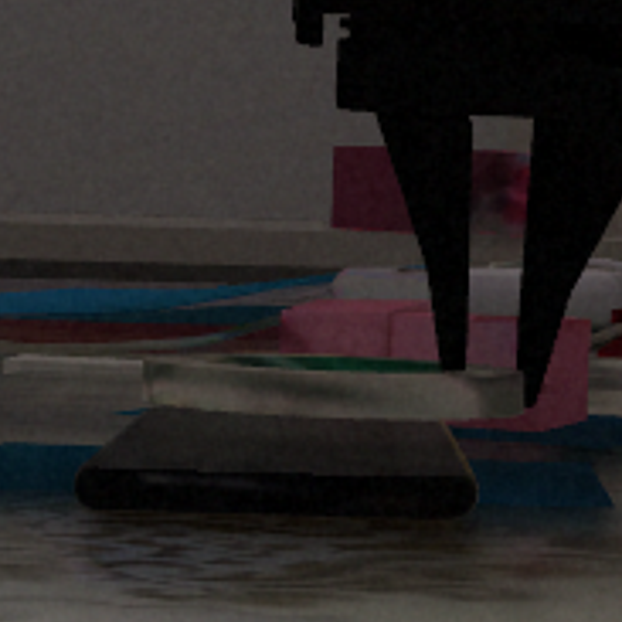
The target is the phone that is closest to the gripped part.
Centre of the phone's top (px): (284, 436)
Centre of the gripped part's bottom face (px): (332, 404)
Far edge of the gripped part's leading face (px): (331, 392)
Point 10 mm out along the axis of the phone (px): (285, 393)
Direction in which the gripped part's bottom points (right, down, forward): [-0.04, 1.00, 0.08]
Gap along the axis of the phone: 6 mm
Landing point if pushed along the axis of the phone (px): (331, 429)
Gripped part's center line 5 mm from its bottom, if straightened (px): (333, 383)

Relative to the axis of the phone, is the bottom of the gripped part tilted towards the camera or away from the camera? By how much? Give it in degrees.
Towards, 1°

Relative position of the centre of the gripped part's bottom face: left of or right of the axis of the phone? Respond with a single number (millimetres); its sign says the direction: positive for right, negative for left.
11

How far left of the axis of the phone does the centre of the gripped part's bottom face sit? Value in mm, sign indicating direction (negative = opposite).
-11
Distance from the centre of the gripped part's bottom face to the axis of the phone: 25 mm
